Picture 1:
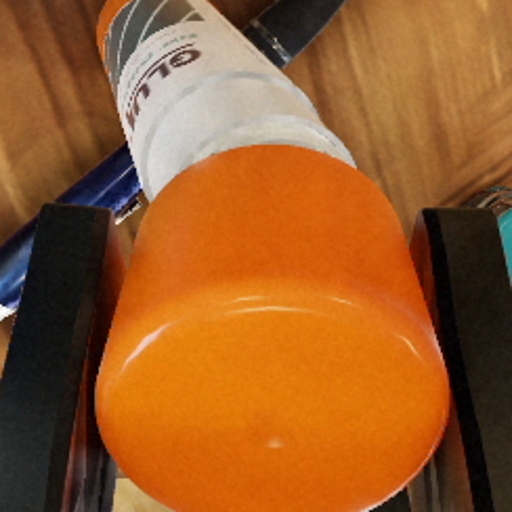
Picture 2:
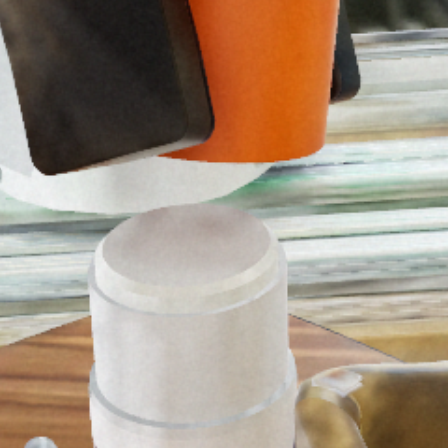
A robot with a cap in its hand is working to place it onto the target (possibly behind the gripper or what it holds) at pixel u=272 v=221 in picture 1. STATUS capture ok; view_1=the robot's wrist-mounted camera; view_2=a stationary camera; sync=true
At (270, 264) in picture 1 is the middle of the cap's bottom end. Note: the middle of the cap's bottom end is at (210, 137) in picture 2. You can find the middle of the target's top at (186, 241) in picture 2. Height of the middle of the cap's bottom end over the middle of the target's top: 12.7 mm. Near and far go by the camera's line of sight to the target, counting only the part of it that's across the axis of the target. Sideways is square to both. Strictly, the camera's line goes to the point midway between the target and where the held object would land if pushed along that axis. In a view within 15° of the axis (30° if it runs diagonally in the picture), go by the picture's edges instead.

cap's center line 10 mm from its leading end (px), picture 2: (216, 54)
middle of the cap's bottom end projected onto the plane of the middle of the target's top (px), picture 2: (215, 230)
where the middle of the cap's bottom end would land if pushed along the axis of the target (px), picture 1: (239, 211)
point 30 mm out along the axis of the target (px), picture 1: (371, 369)
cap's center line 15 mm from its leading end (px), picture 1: (276, 352)
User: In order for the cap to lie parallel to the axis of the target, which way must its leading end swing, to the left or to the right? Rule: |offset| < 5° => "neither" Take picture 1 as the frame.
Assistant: left
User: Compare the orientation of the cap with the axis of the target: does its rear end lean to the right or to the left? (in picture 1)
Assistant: left
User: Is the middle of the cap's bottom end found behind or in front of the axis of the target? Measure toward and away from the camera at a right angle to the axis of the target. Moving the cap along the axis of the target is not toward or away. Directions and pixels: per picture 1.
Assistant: in front
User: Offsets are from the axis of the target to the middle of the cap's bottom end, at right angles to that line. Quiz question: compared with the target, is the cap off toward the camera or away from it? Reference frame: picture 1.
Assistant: Toward it
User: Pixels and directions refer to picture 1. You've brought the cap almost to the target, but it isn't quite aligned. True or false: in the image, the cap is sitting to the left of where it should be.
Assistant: True
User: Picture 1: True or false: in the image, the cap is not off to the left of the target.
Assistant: False
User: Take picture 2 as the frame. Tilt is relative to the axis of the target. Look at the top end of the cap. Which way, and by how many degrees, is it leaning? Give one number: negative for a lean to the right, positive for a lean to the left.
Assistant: -7°
